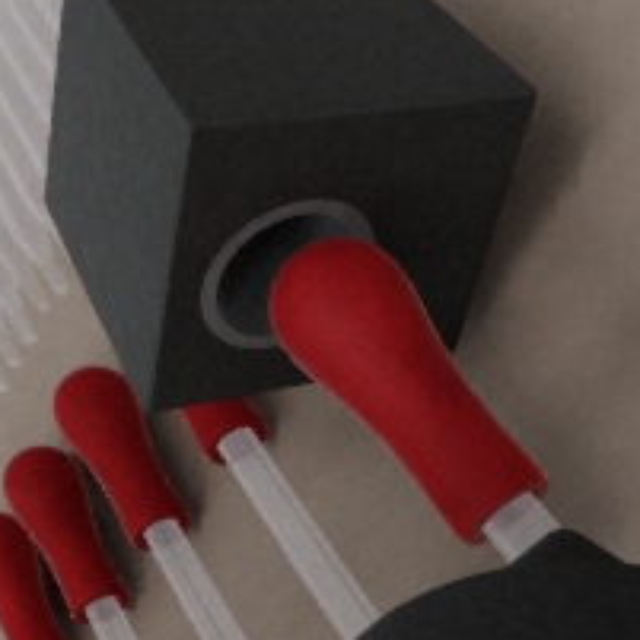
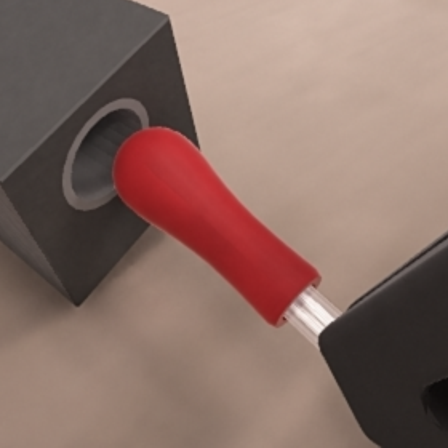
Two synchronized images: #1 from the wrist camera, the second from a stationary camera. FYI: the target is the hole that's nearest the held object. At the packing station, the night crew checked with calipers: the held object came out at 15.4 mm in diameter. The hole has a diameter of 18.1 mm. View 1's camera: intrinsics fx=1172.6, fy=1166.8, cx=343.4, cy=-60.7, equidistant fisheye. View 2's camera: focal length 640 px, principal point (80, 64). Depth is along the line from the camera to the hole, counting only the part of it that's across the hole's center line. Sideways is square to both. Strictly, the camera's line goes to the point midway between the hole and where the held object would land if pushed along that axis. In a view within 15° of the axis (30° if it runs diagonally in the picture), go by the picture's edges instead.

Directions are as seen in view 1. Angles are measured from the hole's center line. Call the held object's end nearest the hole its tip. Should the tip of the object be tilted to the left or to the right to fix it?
The tip should be tilted to the right.
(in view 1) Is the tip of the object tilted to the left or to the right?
The tip is tilted to the left.
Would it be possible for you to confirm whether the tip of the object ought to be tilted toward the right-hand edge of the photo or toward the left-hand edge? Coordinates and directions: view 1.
It ought to be tilted toward the right-hand edge.
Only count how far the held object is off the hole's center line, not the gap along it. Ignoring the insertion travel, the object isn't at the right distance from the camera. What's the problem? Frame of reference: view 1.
It's too close to the camera.
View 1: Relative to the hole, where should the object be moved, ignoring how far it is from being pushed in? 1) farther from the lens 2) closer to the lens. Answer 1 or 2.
1
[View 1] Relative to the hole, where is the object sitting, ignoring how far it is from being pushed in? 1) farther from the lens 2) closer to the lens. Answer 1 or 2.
2
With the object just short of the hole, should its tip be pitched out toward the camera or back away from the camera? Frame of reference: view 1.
Back away from the camera
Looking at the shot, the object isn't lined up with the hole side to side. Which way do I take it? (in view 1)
Left
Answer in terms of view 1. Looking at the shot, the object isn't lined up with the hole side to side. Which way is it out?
Right
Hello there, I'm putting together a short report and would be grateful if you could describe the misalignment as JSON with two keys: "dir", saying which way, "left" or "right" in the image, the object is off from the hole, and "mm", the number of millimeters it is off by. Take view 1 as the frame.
{"dir": "right", "mm": 2.5}
